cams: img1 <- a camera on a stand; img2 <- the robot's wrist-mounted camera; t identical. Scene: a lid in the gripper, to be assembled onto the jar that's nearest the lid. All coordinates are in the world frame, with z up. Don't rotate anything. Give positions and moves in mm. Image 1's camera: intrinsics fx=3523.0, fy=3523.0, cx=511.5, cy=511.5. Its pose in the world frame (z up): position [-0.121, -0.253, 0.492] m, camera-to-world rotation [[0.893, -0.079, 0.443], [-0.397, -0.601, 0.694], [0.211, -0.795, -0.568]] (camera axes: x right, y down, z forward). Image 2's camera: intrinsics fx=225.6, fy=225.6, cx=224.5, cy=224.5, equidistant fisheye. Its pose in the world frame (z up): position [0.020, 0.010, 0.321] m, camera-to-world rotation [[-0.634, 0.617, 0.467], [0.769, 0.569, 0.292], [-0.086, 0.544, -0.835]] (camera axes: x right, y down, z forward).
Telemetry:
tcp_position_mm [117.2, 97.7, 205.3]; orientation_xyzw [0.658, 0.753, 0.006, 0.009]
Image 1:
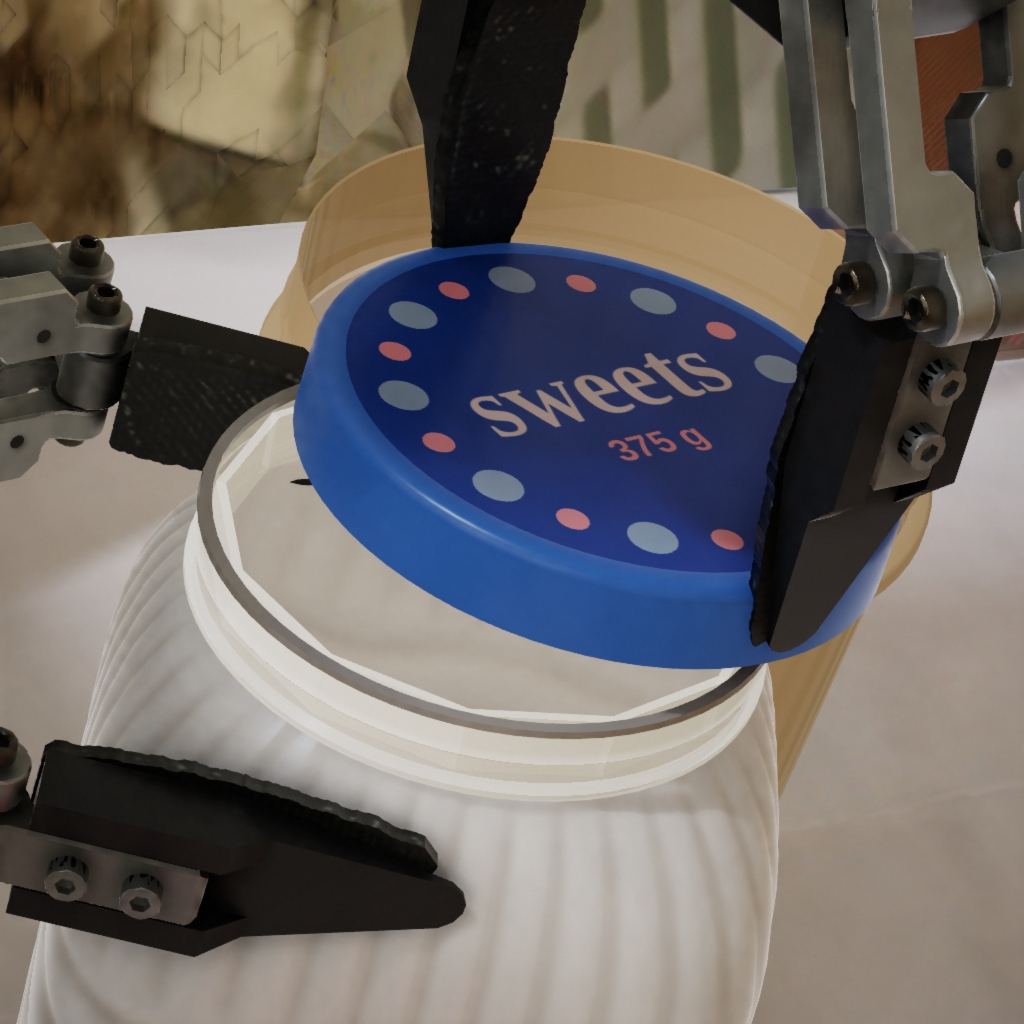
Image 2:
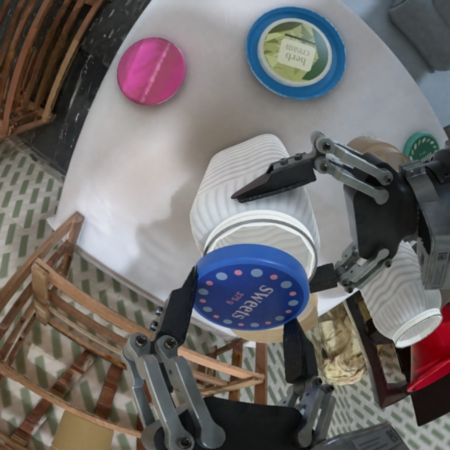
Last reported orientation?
[0.658, 0.753, 0.006, 0.009]
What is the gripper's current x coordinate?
117.2
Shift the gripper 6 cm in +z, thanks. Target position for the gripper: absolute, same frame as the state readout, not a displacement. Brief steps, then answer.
Now at [117.2, 97.7, 205.3]
Move by [0.0, 0.0, 60.0]
x: 117.2 + 0.0 = 117.2
y: 97.7 + 0.0 = 97.7
z: 205.3 + 60.0 = 265.3
Final answer: [117.2, 97.7, 265.3]
